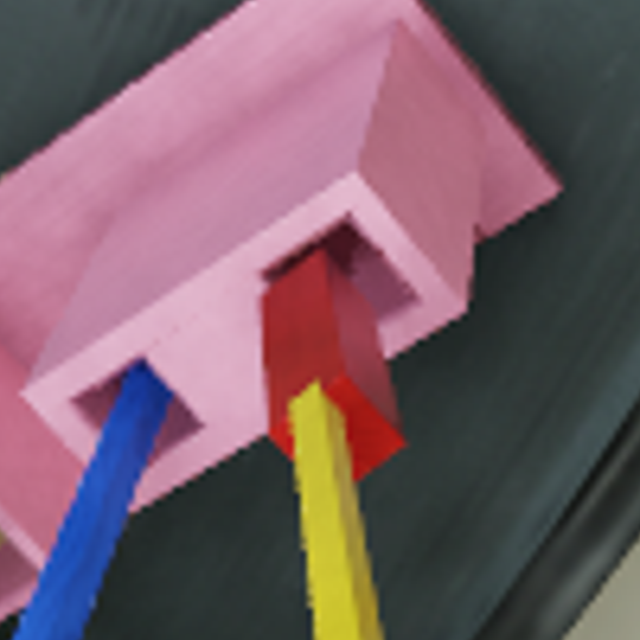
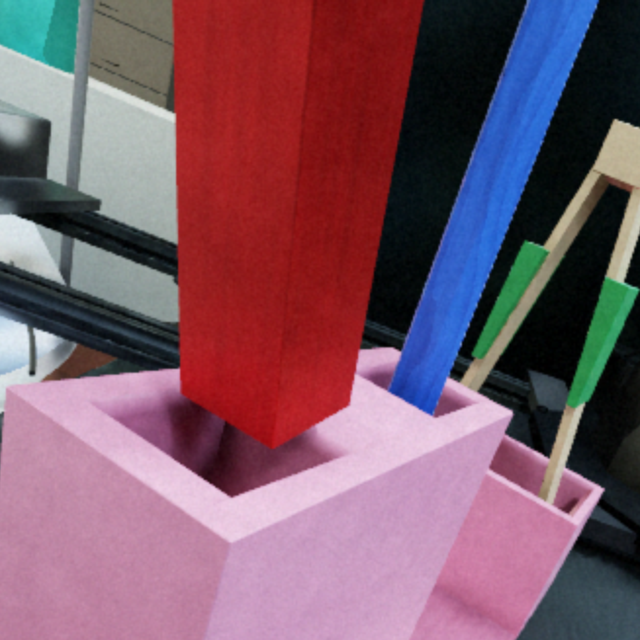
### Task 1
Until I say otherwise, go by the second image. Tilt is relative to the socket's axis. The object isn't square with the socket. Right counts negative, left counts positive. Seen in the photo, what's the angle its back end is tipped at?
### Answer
8°
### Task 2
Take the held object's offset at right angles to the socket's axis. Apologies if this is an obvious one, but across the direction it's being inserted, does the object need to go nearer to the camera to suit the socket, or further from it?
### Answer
nearer
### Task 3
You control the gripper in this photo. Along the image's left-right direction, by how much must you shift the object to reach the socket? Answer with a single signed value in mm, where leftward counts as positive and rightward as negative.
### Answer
+3.4 mm
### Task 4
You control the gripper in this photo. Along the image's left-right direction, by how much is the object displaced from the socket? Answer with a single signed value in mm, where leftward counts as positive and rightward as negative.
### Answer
-3.4 mm
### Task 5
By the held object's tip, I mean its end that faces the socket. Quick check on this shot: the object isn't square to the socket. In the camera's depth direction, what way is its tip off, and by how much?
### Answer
Away from the camera, 11°
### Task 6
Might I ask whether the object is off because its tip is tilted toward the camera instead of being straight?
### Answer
No
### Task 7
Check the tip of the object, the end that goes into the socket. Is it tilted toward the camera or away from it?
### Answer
Away from it
